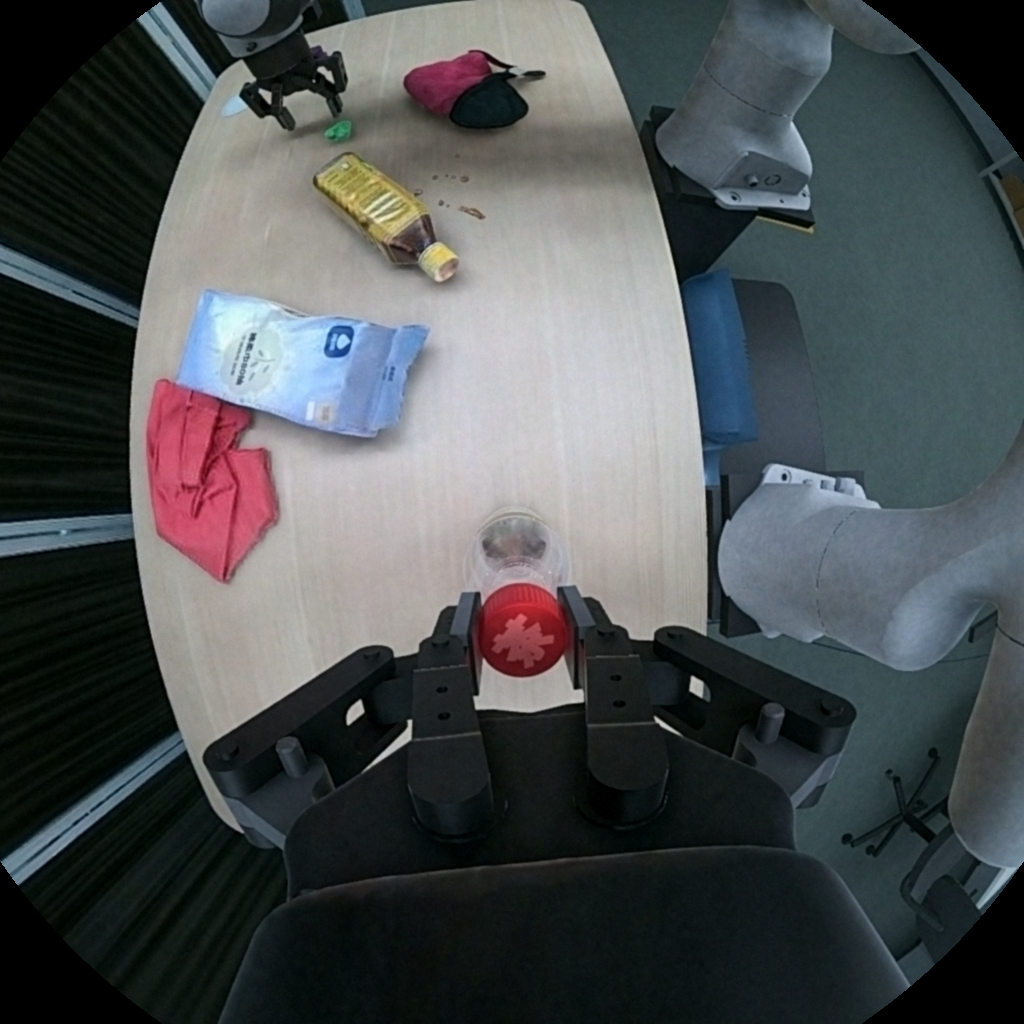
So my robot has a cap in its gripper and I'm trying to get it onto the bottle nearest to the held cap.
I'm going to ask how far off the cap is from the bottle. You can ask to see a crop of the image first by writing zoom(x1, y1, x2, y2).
zoom(450, 530, 610, 690)
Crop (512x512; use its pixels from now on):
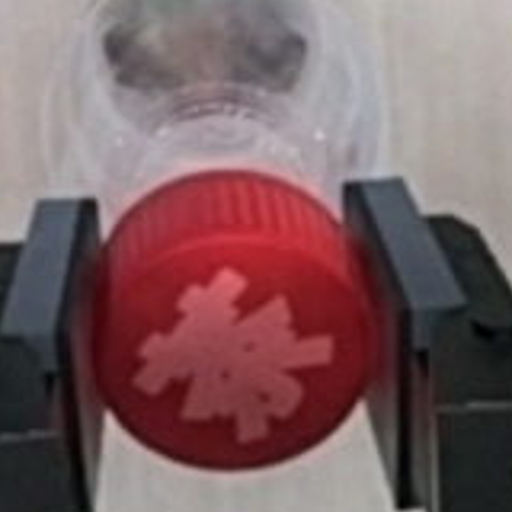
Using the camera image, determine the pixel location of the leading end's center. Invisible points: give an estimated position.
[226, 290]
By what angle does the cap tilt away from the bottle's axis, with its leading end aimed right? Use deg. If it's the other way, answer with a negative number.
-0.6
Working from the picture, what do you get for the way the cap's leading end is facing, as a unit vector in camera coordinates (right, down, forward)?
[-0.02, -0.20, 0.98]
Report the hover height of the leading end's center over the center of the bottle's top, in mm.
26.9
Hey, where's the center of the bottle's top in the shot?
[223, 226]
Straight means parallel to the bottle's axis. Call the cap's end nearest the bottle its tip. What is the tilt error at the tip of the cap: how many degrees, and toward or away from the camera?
8.7° toward the camera
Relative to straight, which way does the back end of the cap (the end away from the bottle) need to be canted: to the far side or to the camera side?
Camera side
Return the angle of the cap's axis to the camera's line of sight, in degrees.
26.5
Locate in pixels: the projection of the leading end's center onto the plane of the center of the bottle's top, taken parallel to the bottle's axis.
[222, 227]
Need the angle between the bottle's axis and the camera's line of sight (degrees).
15.1
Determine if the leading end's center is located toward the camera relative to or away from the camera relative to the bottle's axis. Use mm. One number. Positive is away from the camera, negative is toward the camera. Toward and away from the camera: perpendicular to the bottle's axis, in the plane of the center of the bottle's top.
0.1
